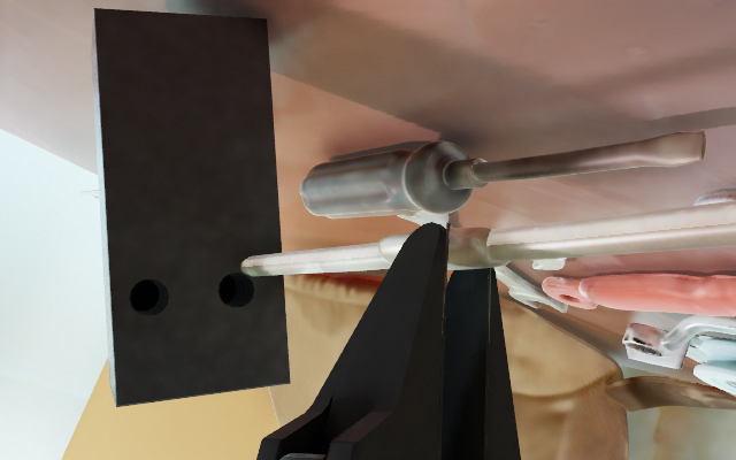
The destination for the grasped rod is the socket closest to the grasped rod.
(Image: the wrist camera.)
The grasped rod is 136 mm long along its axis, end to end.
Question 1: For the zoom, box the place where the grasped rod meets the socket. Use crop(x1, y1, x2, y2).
crop(190, 210, 310, 330)
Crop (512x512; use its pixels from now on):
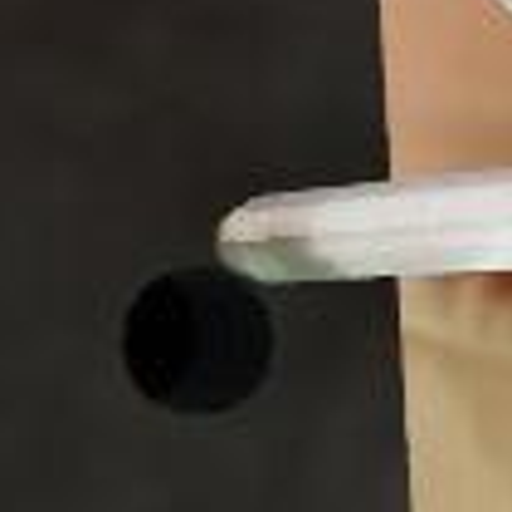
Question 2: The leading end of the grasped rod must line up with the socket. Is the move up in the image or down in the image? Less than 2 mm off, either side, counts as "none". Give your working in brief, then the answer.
Leading end at (235, 241), socket at (198, 341)
Gap along the axis ≈ 1.0 mm
Pushed straight in, it lands at (231, 242)
Its miss has a component of 99.1 px up in the image
Scale that way ≈ 18.93 px/mm
Offset = 99.1 / 18.93 = 5.2 mm
Answer: Down
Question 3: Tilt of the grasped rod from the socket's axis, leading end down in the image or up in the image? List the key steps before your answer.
Leading end at (235, 241)
20 mm back along its center line: (419, 226)
If it were straight, that would be at (327, 238)
The difference has a component of 12.4 px up in the image
At about 21.24 px/mm, that's 12.4 / 21.24 = 0.6 mm
Its rear end leans asin(0.6 / 20) = 2° that way, so its leading end points down in the image
Answer: Down
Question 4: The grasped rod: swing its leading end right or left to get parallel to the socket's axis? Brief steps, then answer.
Leading end at (235, 241)
20 mm back along its center line: (419, 226)
If it were straight, that would be at (327, 238)
The difference has a component of 94.8 px right
At about 20.47 px/mm, that's 94.8 / 20.47 = 4.6 mm
Its rear end leans asin(4.6 / 20) = 13° that way, so its leading end points left
Answer: Right
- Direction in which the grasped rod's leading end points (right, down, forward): [-0.58, 0.08, 0.81]
